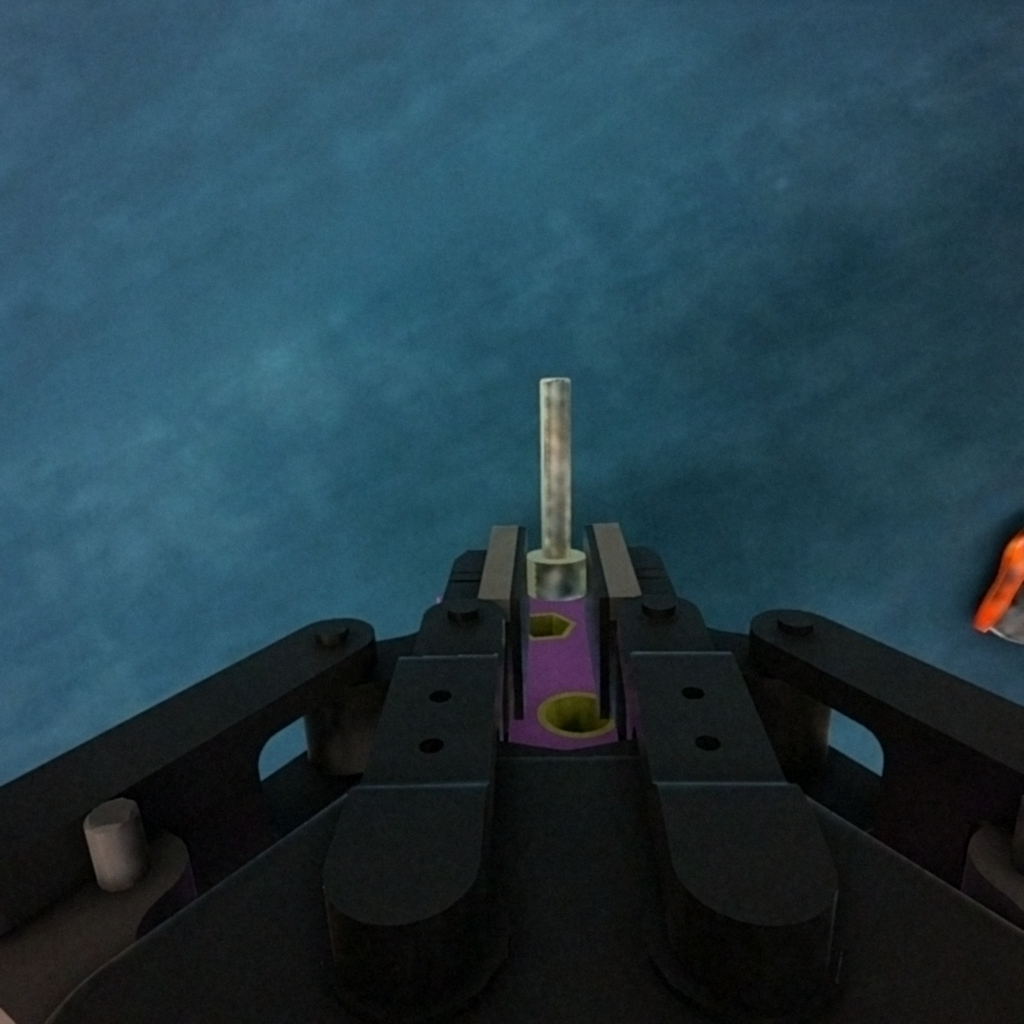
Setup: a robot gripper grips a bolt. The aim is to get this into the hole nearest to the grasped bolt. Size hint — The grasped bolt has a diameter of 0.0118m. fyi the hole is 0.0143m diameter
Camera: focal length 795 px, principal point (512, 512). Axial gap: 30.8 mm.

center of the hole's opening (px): (578, 713)
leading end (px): (556, 592)
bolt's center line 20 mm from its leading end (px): (555, 492)
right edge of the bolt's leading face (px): (586, 592)
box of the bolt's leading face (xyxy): [526, 583, 586, 601]
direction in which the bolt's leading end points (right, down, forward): [0.02, 0.98, 0.20]
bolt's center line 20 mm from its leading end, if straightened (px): (556, 495)
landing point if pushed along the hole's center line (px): (557, 727)

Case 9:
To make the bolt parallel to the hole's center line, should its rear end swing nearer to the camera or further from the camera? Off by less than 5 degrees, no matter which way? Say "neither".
nearer

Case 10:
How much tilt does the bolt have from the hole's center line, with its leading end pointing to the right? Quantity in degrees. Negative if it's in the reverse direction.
0

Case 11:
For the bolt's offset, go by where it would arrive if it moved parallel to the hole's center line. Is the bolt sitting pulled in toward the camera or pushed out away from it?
Pulled in toward the camera, 5.2 mm.

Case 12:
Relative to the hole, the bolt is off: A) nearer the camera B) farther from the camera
A
